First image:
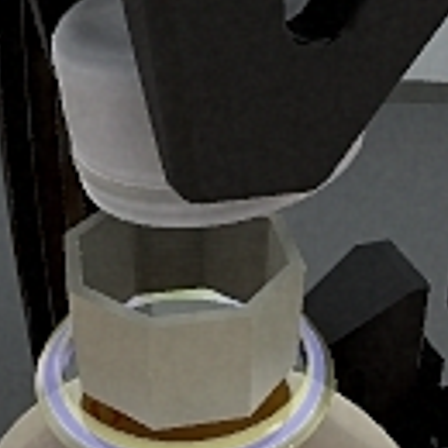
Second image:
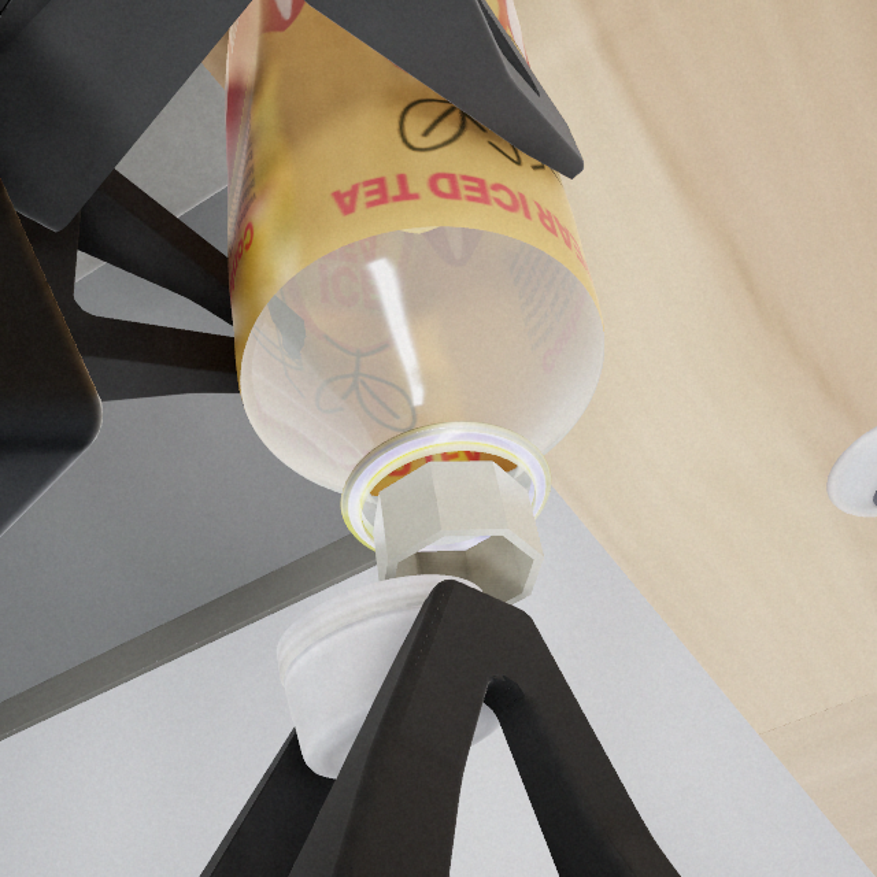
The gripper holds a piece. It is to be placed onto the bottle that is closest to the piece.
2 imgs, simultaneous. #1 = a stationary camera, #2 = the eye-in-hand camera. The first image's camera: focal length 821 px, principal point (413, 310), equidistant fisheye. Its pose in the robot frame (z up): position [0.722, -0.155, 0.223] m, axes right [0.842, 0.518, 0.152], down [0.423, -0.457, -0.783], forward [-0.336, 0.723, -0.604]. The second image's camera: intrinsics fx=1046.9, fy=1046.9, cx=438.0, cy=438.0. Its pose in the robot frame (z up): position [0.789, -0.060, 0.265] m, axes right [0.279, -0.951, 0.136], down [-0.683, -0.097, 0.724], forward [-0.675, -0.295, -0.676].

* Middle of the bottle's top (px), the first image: (181, 248)
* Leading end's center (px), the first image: (220, 140)
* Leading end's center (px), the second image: (383, 630)
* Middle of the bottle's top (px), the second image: (462, 578)
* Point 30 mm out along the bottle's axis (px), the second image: (499, 777)
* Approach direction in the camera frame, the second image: [-0.14, -0.72, 0.68]
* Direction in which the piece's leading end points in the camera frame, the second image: [-0.27, -0.79, 0.54]
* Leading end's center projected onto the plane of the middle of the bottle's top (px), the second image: (379, 595)
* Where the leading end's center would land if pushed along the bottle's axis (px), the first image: (218, 188)
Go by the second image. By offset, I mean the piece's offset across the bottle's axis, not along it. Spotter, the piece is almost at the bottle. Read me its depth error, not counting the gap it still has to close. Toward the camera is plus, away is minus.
-1 mm
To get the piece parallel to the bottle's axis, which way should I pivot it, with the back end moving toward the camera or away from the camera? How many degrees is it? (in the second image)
Toward, 9°
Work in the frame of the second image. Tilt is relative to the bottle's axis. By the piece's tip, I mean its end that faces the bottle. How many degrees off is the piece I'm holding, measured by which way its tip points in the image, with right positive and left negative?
-7°
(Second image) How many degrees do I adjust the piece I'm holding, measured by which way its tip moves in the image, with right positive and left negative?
7°
